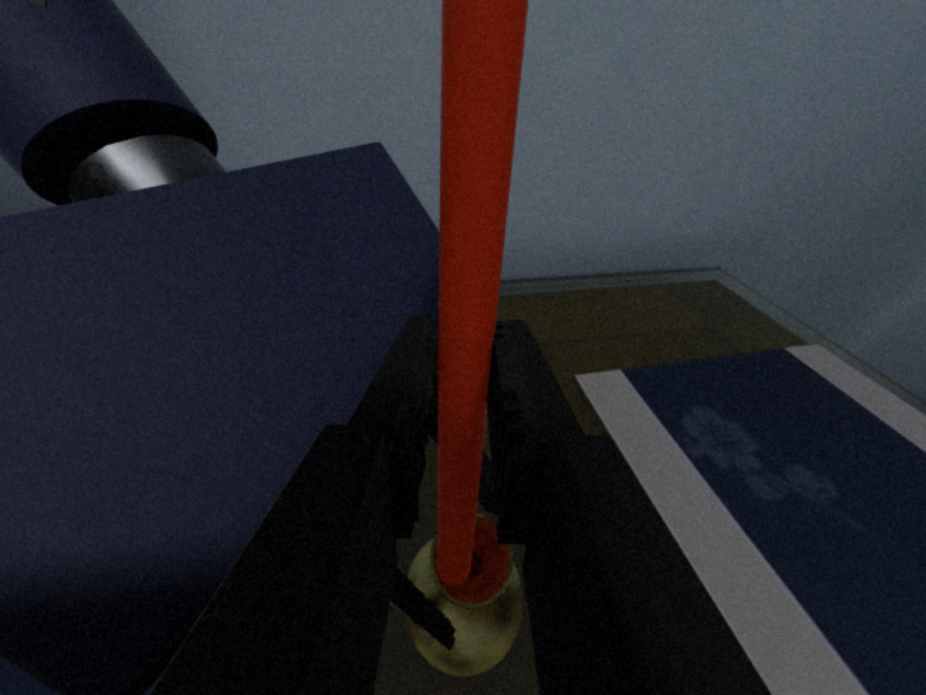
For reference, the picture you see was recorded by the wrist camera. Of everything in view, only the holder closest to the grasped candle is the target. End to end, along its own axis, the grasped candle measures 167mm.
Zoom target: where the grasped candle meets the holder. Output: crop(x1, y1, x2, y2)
crop(320, 415, 600, 695)
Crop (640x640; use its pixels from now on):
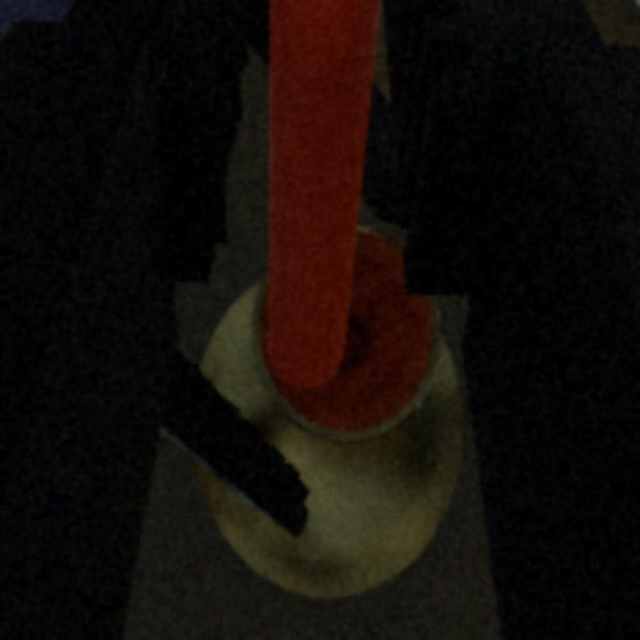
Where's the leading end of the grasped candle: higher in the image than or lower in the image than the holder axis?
Lower
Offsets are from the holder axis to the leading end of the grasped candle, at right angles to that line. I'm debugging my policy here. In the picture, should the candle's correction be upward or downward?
Upward
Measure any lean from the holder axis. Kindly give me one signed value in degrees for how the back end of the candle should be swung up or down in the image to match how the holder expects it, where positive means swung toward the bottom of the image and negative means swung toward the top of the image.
+11°
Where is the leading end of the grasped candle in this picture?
(306, 348)
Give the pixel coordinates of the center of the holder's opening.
(346, 321)
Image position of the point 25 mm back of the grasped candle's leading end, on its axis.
(311, 254)
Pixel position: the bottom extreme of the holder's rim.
(347, 427)
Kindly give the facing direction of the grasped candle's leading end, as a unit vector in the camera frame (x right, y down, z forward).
[-0.04, 0.85, 0.52]
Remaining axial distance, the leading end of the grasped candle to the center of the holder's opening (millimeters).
24.4 mm
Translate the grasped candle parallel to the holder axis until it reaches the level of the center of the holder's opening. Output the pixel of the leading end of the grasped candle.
(302, 386)
